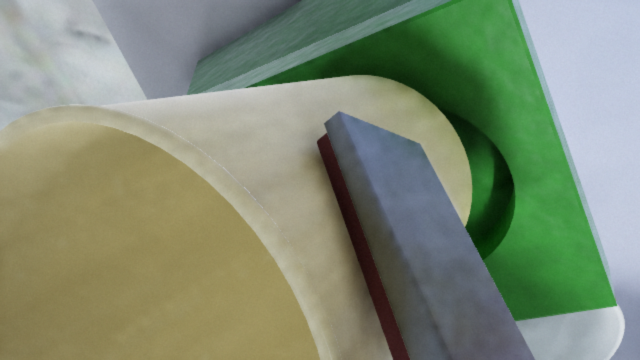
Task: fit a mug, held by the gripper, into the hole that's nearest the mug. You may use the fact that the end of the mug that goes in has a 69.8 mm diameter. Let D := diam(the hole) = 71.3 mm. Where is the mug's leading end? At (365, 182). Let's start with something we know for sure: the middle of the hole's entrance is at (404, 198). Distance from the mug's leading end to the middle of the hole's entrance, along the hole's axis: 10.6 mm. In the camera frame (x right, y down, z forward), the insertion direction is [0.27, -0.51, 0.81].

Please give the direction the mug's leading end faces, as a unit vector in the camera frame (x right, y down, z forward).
[0.45, -0.27, 0.85]
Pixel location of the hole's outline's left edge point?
(306, 164)
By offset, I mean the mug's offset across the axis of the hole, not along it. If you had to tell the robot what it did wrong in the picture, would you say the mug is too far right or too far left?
I'd say it's too far left.
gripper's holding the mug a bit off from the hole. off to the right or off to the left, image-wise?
to the left
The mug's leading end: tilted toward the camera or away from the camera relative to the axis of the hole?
away
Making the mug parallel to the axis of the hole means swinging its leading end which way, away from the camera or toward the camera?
toward
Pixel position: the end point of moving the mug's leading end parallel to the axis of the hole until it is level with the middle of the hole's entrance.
(372, 165)
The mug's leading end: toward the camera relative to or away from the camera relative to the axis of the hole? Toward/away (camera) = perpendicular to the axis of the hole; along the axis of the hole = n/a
toward
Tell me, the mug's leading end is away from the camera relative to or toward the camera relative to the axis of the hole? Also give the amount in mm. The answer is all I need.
toward, 8.2 mm
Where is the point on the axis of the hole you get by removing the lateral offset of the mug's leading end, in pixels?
(399, 215)
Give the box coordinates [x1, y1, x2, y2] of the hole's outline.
[304, 101, 514, 279]
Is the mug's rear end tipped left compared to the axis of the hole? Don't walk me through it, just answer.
yes
